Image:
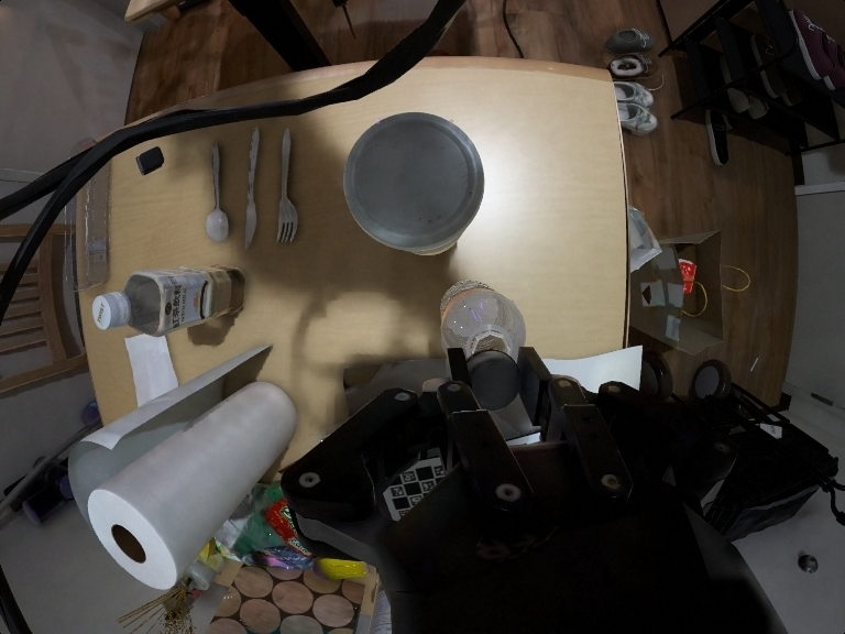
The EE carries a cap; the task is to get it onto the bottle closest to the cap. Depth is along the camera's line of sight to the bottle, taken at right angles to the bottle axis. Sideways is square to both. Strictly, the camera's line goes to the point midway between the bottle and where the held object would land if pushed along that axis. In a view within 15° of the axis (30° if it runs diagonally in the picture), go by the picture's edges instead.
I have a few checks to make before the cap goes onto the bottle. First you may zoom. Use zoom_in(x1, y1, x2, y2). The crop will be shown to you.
zoom_in(400, 310, 530, 440)
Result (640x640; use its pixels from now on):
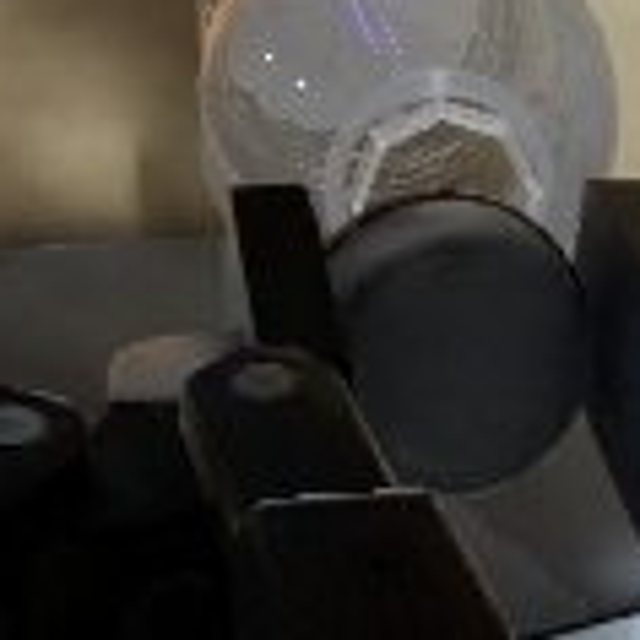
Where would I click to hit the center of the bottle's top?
(447, 202)
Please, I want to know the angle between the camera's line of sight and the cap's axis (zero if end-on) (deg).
17°
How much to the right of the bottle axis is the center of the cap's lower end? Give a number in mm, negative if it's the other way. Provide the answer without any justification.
-7.3
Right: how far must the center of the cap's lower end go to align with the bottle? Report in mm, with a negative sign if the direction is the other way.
7.3
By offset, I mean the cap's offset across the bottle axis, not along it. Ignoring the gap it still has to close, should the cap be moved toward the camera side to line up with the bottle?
No
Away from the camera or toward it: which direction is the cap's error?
Toward the camera.
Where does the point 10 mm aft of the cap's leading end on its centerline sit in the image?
(456, 363)
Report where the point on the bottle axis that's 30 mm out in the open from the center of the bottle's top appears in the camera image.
(482, 269)
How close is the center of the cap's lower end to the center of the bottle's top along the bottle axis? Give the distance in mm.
56.3 mm
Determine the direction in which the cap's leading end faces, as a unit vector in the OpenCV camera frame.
[0.00, -0.06, 1.00]
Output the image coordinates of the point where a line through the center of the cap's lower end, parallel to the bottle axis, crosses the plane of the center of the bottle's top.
(382, 196)
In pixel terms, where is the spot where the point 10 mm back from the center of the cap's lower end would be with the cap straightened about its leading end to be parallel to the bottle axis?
(450, 374)
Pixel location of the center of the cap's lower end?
(437, 339)
